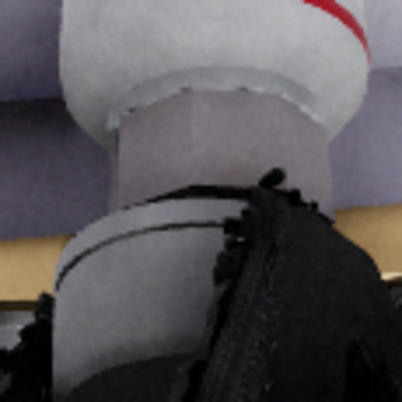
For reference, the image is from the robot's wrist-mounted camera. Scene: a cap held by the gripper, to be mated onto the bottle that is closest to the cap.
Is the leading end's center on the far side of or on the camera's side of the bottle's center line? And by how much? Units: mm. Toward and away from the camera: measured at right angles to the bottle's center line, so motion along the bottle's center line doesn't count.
1.8 mm to the far side
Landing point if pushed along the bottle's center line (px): (195, 243)
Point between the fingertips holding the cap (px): (202, 275)
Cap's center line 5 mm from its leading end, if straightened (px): (197, 316)
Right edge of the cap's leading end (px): (337, 265)
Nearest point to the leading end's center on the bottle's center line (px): (221, 263)
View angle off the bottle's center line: 66°
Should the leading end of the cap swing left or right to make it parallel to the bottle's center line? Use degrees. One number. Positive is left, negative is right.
-1
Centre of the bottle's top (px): (220, 235)
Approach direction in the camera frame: [-0.01, -0.83, 0.56]
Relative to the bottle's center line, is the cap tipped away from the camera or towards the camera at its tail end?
Towards
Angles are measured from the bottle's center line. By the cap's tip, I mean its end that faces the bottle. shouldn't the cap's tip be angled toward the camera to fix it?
yes
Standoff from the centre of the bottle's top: 3.2 mm
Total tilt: 6°
